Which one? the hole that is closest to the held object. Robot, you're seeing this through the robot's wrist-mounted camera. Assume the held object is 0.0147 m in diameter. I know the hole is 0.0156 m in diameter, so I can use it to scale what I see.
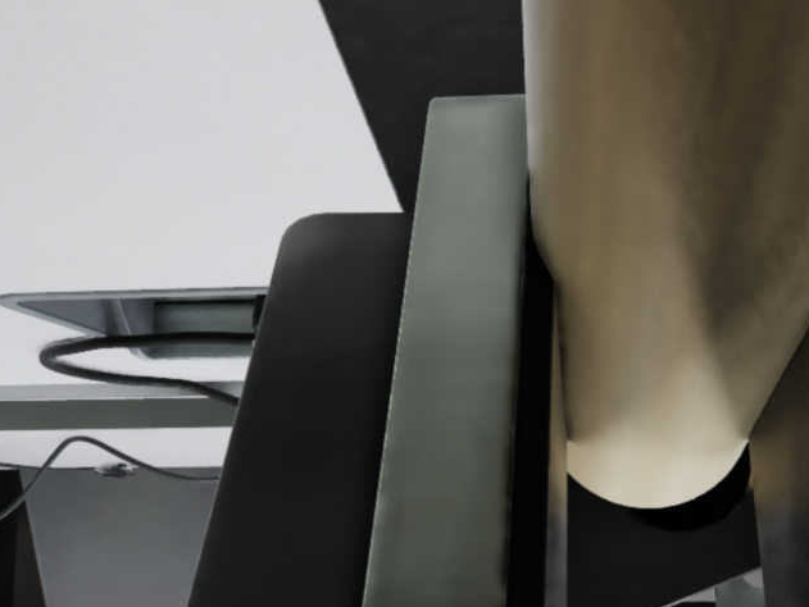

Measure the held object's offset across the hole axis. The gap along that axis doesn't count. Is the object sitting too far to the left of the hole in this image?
Yes

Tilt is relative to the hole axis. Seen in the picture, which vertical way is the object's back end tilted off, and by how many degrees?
Up, 10°

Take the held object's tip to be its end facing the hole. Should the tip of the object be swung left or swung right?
It should be swung right.

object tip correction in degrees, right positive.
6

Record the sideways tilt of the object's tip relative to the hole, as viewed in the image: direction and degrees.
Left, 6°

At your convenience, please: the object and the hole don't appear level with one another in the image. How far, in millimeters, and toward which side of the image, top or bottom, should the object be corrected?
Toward the bottom, 0.9 mm

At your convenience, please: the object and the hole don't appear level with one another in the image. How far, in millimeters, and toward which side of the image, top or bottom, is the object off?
Toward the top, 0.9 mm
